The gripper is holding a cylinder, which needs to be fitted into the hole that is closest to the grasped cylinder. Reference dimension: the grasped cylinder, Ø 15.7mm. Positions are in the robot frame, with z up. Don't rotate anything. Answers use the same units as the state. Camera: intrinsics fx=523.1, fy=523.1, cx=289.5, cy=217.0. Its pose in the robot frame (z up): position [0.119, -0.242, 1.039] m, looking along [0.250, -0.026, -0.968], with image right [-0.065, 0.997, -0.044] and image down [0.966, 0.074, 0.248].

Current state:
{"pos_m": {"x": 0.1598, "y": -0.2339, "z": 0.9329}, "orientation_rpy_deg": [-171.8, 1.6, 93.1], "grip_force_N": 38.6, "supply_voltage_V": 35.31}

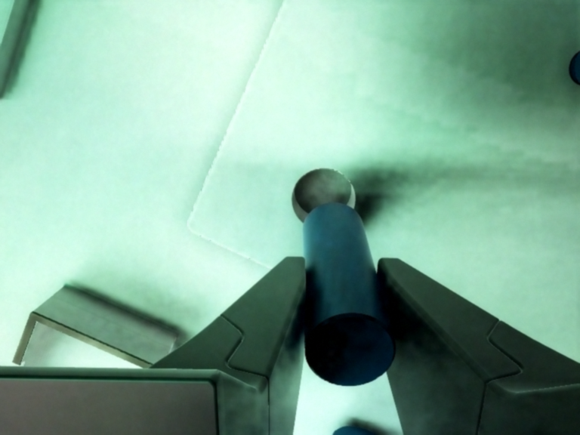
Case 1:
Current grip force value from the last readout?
38.6 N
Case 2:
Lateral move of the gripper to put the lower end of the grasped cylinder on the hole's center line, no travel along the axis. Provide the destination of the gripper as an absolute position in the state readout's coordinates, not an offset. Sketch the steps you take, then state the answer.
Now at {"x": 0.1598, "y": -0.2339, "z": 0.9329}
Move by {"x": -0.0062, "y": -0.0028, "z": 0.0000}
x: 0.1598 - 0.0062 = 0.1536
y: -0.2339 - 0.0028 = -0.2367
z: 0.9329 + 0.0000 = 0.9329
Answer: {"x": 0.1536, "y": -0.2367, "z": 0.9329}
